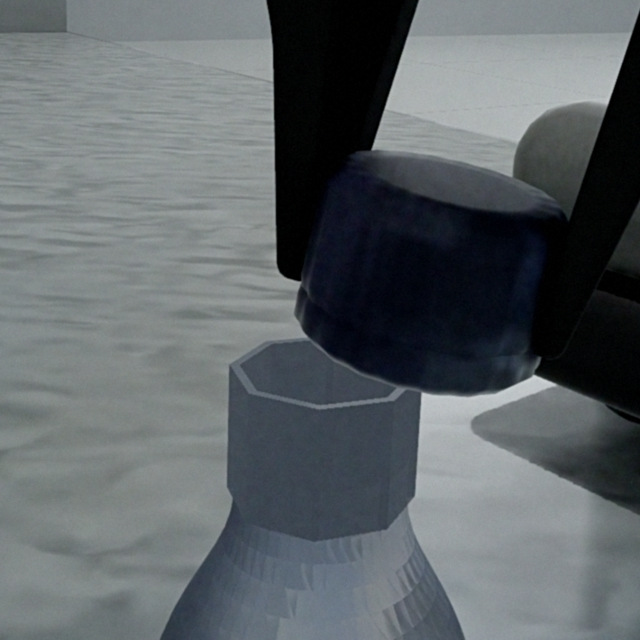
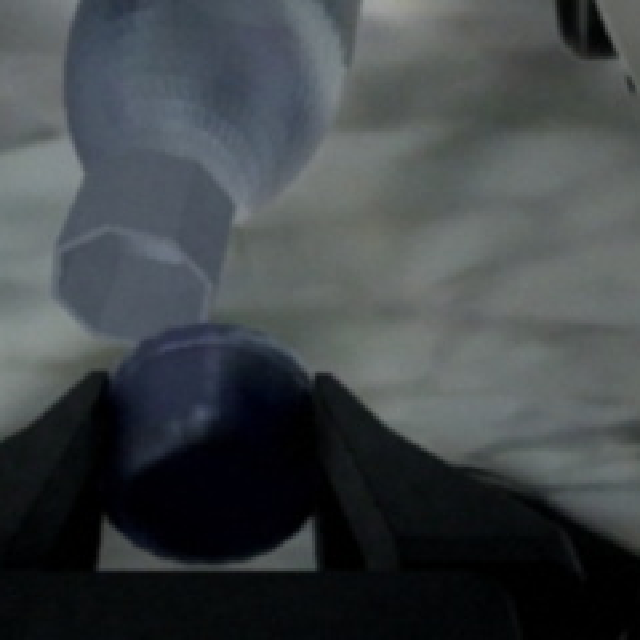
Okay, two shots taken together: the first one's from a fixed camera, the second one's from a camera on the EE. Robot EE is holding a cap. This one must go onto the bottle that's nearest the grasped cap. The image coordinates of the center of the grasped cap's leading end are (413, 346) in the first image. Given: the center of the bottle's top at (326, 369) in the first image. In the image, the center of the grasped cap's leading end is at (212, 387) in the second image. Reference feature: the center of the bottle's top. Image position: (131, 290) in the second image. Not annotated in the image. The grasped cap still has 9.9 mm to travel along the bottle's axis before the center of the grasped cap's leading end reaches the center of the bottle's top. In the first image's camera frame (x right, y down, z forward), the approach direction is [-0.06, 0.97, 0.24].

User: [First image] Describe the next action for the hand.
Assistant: Tilt the cap's rear end 9° to the left, pivoting on its leading end. Move the cap 12.6 mm to the left and 14.1 mm away from the viewer. Then slide it straight on.

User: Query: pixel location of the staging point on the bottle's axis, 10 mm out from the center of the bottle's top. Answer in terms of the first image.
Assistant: (328, 307)

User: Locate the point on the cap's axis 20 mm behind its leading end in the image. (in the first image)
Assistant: (446, 210)

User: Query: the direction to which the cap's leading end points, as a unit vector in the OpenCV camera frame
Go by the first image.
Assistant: [-0.22, 0.94, 0.25]

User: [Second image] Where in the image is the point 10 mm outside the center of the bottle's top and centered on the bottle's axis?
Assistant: (116, 333)

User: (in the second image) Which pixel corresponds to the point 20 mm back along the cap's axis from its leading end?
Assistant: (209, 485)

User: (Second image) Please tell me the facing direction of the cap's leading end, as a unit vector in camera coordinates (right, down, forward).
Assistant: [-0.03, -0.58, 0.81]

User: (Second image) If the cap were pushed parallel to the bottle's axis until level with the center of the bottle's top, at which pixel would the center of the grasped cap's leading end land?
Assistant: (222, 343)

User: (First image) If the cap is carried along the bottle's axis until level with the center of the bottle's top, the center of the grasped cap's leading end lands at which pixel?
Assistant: (409, 411)
